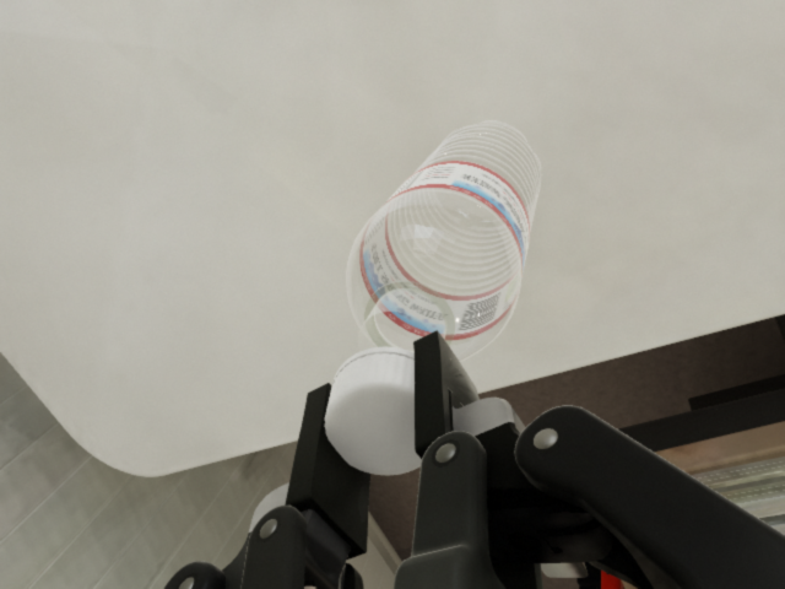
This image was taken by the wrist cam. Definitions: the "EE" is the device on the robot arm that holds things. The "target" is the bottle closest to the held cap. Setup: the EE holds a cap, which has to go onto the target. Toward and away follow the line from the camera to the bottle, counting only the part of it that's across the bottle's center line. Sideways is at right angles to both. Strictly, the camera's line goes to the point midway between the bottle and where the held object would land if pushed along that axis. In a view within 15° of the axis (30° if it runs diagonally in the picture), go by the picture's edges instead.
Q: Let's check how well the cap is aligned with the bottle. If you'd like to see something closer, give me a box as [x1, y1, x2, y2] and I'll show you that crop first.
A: [280, 250, 540, 510]
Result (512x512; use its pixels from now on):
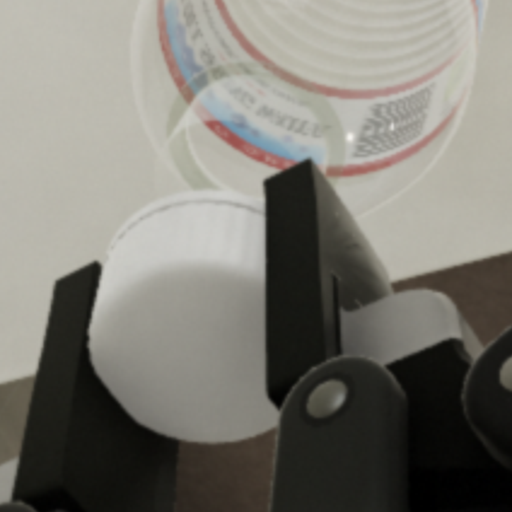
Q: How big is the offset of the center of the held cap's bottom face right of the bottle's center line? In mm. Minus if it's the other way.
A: +4
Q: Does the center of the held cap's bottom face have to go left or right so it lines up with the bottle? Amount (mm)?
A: Left, 4 mm
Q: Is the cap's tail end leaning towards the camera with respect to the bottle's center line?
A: Yes
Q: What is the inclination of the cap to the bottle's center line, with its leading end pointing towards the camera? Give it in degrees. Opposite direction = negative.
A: -6.7
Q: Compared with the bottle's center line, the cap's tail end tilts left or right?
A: Right
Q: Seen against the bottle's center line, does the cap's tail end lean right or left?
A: Right
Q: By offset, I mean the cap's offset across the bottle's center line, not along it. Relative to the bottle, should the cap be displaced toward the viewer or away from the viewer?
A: Away from the viewer
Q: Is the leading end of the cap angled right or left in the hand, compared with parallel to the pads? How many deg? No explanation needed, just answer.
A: Right, 0.4°
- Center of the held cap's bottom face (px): [212, 283]
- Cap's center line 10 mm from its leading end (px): [206, 332]
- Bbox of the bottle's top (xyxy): [166, 63, 344, 223]
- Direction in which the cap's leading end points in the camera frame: [0.06, -0.44, 0.90]
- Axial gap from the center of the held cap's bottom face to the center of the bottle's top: 40 mm
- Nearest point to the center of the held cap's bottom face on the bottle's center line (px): [175, 295]
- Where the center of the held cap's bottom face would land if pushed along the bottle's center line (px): [284, 134]
